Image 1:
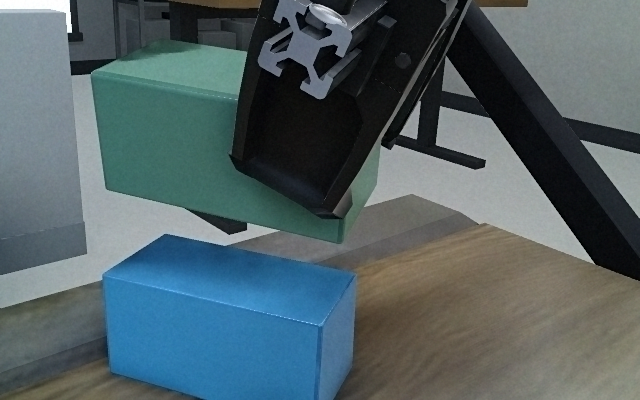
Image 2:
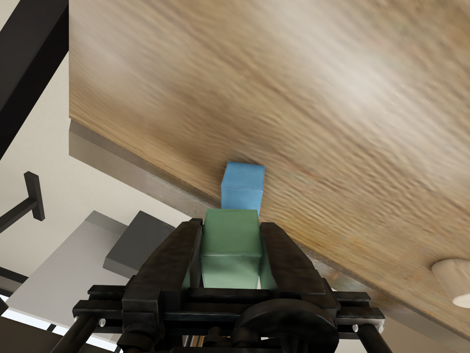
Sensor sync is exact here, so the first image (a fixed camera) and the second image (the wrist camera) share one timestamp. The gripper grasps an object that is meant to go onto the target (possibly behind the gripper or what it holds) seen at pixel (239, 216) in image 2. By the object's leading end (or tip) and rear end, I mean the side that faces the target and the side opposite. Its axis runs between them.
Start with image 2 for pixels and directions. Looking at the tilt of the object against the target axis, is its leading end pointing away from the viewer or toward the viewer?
Away

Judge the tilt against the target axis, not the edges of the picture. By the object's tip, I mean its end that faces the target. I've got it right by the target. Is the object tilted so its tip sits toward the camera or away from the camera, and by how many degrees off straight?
Tip away from the camera, 4°

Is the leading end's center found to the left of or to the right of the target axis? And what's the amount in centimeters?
Left, 0.19 cm

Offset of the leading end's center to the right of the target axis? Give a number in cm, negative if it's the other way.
-0.19

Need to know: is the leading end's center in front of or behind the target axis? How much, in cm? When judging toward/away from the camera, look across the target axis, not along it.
In front, 0.22 cm

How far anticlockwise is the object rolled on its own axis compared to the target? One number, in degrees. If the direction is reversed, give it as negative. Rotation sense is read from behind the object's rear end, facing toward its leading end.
2

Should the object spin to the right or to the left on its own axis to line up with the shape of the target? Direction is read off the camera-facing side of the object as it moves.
Right

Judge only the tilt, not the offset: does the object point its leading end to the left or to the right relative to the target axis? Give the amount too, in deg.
Left, 9°

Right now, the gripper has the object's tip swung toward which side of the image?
Left
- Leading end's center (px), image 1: [244, 188]
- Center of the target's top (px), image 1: [232, 273]
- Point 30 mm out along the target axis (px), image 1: [232, 162]
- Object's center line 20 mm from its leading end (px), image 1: [243, 113]
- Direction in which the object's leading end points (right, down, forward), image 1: [-0.05, 0.86, 0.50]
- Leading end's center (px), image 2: [231, 240]
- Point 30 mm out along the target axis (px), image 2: [232, 252]
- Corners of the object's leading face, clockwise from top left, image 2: [206, 208], [257, 208], [251, 265], [211, 265]
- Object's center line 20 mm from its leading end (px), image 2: [231, 269]
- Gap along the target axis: 2.33 cm
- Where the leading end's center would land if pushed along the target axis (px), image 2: [237, 214]
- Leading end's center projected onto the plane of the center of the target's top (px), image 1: [243, 272]

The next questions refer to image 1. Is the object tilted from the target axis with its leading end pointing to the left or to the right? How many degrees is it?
Right, 1°
